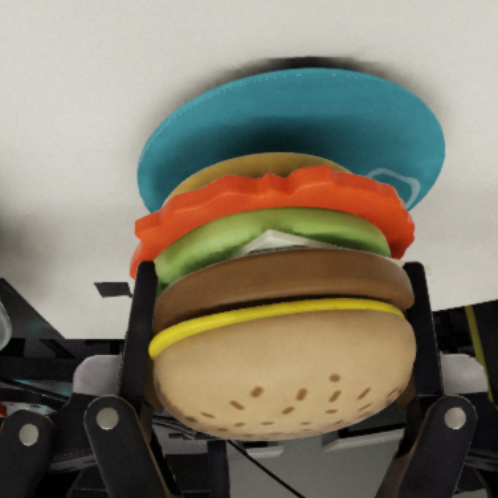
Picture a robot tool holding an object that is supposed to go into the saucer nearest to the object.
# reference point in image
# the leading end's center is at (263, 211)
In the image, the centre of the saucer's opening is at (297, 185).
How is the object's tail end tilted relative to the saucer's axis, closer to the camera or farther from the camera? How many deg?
1.8 deg closer
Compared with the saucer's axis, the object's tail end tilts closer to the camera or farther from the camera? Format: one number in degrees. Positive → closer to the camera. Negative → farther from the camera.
1.8
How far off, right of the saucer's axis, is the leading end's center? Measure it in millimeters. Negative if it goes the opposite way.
-11
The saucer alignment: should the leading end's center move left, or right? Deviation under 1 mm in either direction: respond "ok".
right
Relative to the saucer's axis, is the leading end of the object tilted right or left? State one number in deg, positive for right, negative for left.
-1.3
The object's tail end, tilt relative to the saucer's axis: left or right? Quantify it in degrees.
1.3 deg right
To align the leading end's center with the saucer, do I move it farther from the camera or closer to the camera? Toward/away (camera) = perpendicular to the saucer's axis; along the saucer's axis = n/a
farther
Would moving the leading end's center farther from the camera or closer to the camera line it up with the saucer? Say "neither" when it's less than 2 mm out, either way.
farther
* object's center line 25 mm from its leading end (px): (273, 287)
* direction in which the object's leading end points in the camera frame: [-0.11, -0.75, 0.65]
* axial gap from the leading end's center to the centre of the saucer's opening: 10 mm
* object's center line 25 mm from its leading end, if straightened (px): (271, 289)
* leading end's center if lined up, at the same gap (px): (301, 213)
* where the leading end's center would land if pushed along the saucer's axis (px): (260, 183)
